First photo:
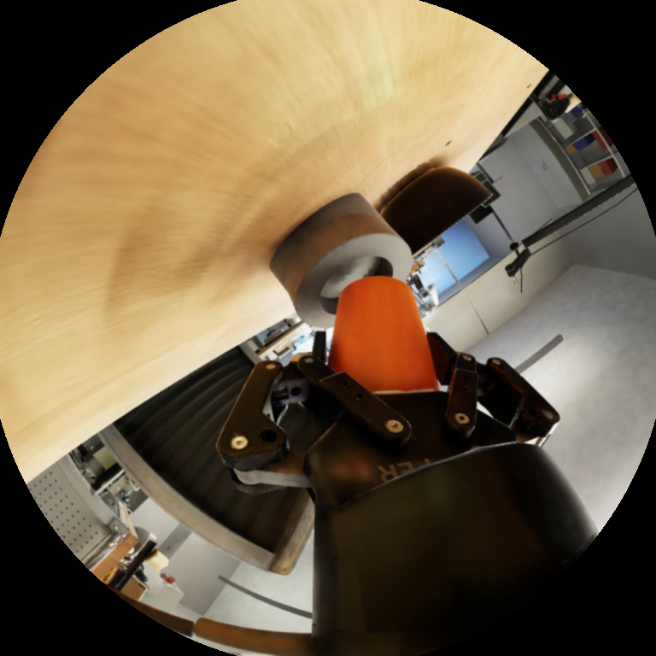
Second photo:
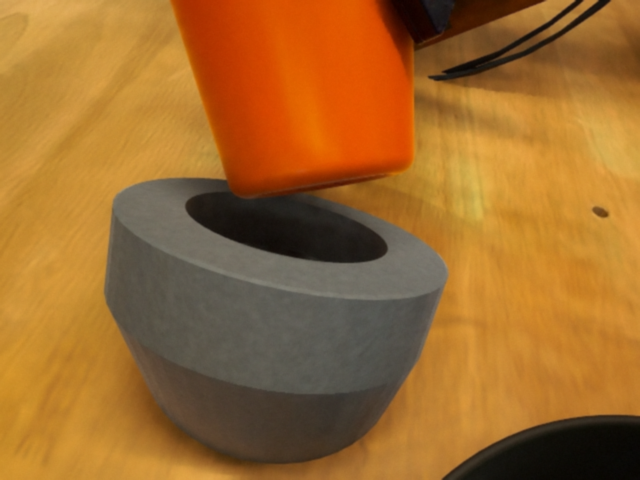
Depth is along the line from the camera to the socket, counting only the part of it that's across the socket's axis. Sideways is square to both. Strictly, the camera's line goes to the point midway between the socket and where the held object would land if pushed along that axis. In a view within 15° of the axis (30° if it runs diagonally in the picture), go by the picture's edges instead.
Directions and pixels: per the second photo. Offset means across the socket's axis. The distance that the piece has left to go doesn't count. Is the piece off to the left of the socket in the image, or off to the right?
It's off to the right.

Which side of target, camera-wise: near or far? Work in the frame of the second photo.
Near.

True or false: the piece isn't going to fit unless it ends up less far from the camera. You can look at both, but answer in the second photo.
False

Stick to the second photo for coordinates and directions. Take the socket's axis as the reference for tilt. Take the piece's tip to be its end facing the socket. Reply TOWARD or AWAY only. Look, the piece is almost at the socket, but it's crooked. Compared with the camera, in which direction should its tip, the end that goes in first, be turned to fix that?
AWAY

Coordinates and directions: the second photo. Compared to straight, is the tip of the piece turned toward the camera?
Yes

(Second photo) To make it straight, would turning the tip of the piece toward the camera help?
No

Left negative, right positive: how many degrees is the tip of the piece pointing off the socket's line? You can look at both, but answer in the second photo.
23°

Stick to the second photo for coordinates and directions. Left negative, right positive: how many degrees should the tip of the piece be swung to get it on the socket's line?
-23°

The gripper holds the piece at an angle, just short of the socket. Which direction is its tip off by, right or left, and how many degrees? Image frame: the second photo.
Right, 23 degrees
